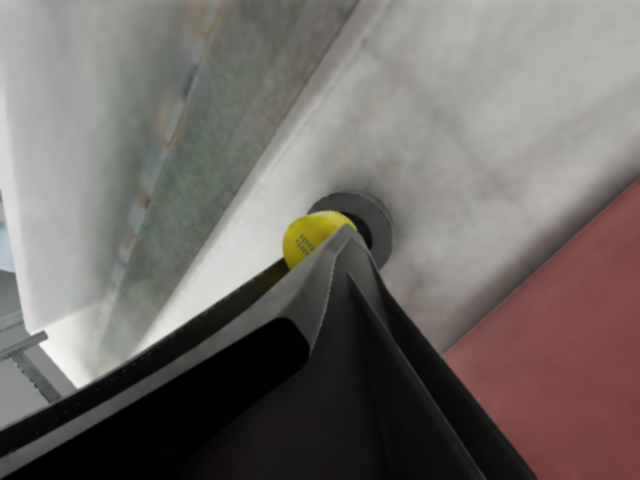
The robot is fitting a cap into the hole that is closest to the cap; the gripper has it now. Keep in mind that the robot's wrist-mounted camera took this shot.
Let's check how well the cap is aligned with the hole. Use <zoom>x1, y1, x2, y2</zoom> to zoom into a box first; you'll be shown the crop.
<zoom>280, 180, 410, 310</zoom>
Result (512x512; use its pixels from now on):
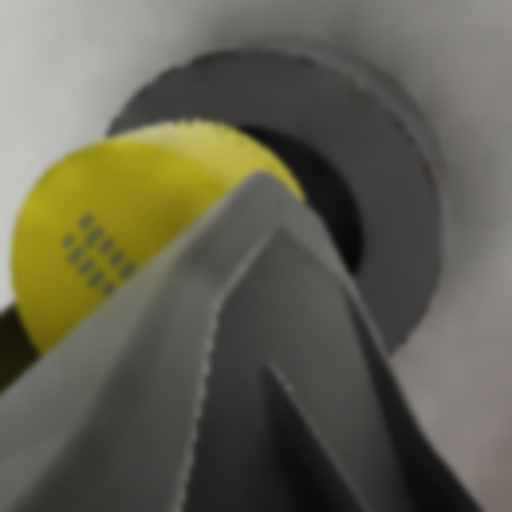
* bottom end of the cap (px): (195, 245)
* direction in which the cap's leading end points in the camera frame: [0.44, -0.22, 0.87]
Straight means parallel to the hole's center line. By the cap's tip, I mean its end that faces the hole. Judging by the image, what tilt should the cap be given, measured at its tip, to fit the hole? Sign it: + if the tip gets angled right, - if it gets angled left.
-4°
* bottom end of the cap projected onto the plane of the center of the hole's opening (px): (248, 192)
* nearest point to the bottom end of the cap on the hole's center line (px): (198, 296)
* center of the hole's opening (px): (250, 235)
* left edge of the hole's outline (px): (147, 221)
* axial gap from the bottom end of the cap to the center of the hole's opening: 24.5 mm
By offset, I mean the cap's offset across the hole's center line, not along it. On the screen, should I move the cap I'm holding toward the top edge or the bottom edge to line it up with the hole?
bottom
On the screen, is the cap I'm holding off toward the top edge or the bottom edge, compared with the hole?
top
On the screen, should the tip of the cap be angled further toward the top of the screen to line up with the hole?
Yes
